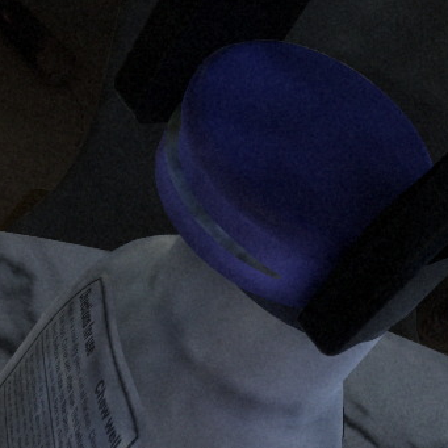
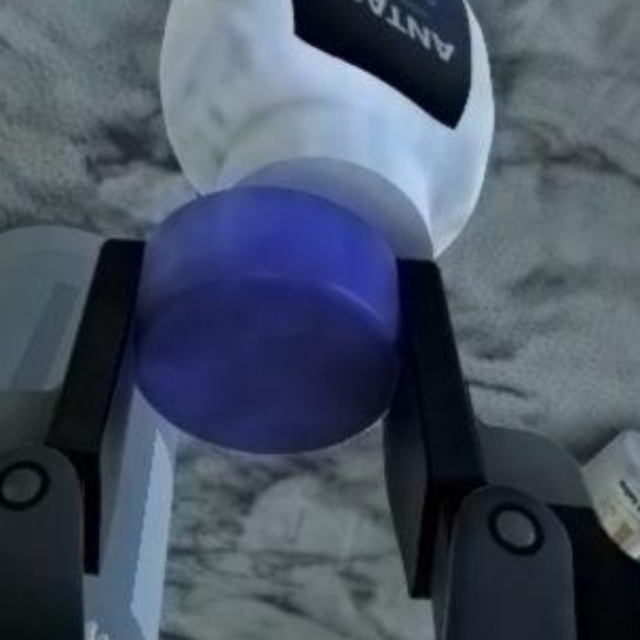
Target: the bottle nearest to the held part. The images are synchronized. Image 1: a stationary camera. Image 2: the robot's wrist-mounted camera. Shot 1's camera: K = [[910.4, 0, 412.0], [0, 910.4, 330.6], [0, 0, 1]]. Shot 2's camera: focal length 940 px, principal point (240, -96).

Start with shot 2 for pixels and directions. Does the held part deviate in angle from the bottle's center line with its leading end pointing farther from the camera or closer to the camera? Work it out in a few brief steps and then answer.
If it were straight, the held part would be seen about 40° from end-on
It's seen about 50° from end-on
Its tail end leans 50 - 40 = 10° farther from the camera, so its leading end points closer to the camera
Answer: Closer
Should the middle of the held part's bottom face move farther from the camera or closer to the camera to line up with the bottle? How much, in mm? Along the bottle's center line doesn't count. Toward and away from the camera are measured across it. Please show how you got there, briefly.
Shot 2: leading end at (268, 282), bottle at (318, 257)
Shot 1: leading end at (281, 202), bottle at (303, 253)
Let g be the gap along the axis, d the offset away from shot 2's camera, and s the offset to the right in shot 2
s ≈ -7.2 mm
In shot 2 it looks 4.0 mm out along the axis: 0.62 g + 0.78 d + 0.03 s = 4.0
In shot 1 it looks 4.2 mm out along the axis: 0.84 g - 0.5 d - 0.18 s = 4.2
Solving: g = 4.5 mm, d = 1.8 mm
Answer: Closer, 1.8 mm
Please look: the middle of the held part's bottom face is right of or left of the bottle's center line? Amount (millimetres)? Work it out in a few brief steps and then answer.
Leading end at (268, 282), bottle at (318, 257)
Gap along the axis ≈ 4.5 mm
Pushed straight on, it lands at (271, 262)
Its miss has a component of 46.8 px left
Scale that way ≈ 6.48 px/mm
Offset = 46.8 / 6.48 = 7.2 mm
Answer: Left, 7.2 mm
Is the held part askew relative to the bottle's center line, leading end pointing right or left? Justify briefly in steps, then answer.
Leading end at (268, 282)
10 mm back along its center line: (266, 340)
If it were straight, that would be at (263, 330)
The difference has a component of 3.6 px right
At about 7.09 px/mm, that's 3.6 / 7.09 = 0.5 mm
Its tail end leans asin(0.5 / 10) = 3° that way, so its leading end points left
Answer: Left
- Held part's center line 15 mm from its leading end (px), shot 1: (325, 134)
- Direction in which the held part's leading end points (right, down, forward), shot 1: [-0.51, 0.54, 0.67]
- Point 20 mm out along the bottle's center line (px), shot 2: (314, 356)
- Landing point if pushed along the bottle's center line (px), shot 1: (266, 222)
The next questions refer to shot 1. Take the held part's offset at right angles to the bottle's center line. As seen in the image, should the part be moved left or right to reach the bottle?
Right
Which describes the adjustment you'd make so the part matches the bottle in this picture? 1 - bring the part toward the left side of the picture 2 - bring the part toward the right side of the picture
2
